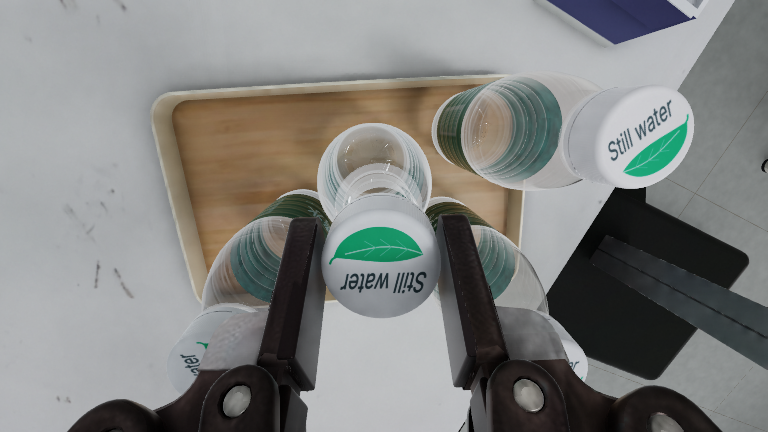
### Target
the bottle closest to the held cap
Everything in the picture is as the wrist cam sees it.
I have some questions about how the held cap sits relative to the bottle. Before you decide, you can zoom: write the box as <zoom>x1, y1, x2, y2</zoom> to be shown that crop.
<zoom>270, 160, 490, 380</zoom>
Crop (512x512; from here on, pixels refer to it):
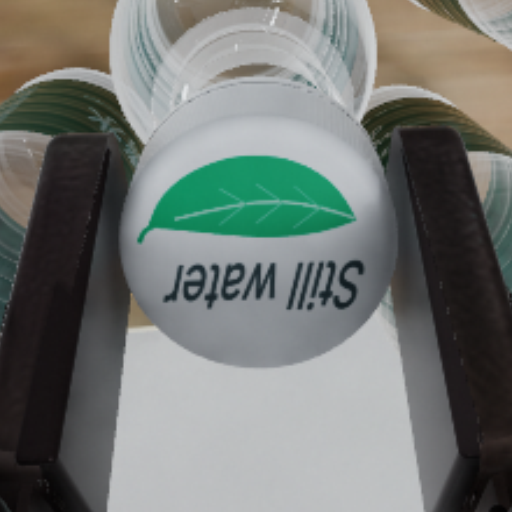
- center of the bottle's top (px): (258, 142)
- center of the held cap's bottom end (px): (260, 197)
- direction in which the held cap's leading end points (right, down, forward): [0.01, -0.29, 0.96]
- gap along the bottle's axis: 5.2 mm
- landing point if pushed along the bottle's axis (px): (258, 183)
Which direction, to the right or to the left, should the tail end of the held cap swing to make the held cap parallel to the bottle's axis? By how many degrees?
3.8° right
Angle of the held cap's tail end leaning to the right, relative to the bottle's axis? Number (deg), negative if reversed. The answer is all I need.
-3.8
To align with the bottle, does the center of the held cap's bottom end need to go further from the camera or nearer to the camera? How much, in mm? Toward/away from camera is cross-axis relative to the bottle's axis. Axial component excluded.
5.9 mm nearer
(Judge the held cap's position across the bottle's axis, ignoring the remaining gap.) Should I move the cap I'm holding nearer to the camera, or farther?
I should move it nearer.
